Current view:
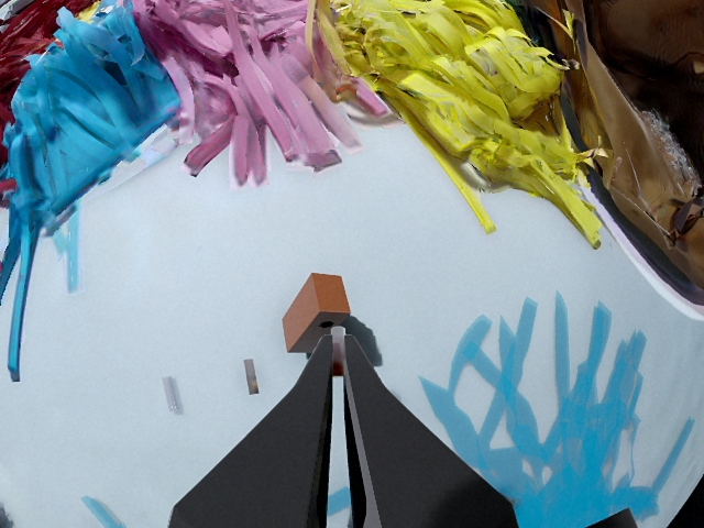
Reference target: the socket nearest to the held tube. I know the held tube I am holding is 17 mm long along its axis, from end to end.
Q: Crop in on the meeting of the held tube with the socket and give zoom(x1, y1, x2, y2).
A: zoom(280, 290, 400, 410)
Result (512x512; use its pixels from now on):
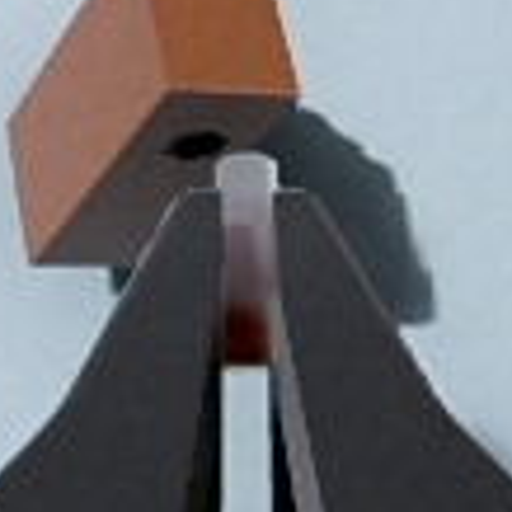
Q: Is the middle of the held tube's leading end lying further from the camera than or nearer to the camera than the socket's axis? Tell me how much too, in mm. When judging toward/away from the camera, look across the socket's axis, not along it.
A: 5 mm nearer
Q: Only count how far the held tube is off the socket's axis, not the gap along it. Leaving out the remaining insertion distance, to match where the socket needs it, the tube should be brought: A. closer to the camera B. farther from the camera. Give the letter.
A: B
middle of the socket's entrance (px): [196, 146]
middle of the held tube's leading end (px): [246, 164]
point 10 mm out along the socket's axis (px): [220, 253]
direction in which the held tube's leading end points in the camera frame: [-0.02, -0.81, 0.59]
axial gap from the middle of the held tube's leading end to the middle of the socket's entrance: 5 mm
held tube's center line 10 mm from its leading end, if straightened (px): [274, 277]
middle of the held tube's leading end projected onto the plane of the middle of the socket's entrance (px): [233, 112]
